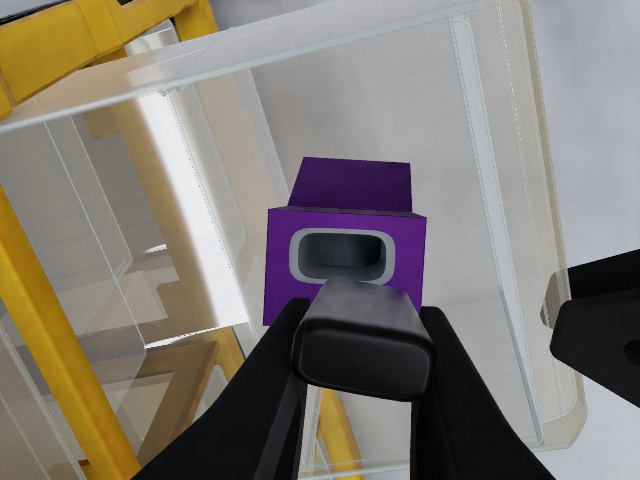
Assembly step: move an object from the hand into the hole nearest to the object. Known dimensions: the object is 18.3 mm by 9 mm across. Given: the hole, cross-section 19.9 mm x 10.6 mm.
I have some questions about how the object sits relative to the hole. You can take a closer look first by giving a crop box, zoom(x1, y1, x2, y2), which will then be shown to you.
zoom(230, 170, 470, 410)
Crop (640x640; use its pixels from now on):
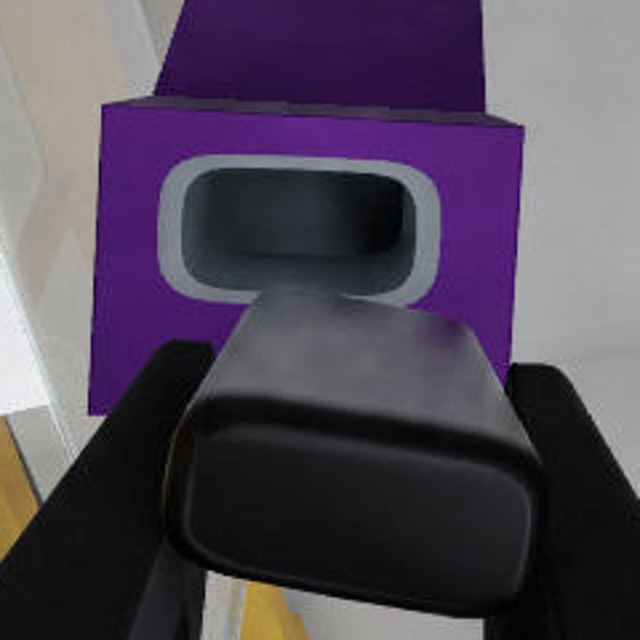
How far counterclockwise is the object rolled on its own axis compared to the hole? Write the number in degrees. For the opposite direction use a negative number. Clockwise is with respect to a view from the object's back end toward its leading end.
-7
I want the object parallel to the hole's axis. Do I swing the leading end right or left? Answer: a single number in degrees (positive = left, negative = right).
1
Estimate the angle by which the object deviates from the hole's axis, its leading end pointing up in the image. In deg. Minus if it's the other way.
-2
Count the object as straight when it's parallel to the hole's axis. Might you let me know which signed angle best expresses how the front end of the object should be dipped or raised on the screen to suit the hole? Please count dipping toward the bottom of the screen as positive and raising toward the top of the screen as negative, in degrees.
-2°
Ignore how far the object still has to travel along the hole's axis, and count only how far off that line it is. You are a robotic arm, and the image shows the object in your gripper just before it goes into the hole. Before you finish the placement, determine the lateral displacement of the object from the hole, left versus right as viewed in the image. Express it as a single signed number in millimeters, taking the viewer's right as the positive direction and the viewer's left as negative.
+5 mm
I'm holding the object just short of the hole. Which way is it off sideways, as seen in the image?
Right.
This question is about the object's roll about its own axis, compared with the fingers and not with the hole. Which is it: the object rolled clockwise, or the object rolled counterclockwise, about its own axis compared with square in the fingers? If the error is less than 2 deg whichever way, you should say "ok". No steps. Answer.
Clockwise
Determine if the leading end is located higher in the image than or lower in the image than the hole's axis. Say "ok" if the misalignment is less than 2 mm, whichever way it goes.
Lower
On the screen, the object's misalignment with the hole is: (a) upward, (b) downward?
(b) downward
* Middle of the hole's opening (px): (298, 231)
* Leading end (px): (357, 355)
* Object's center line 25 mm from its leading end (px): (357, 404)
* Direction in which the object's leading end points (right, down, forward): [0.06, -0.04, 1.00]
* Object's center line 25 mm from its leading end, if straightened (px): (360, 415)
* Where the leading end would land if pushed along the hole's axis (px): (356, 329)
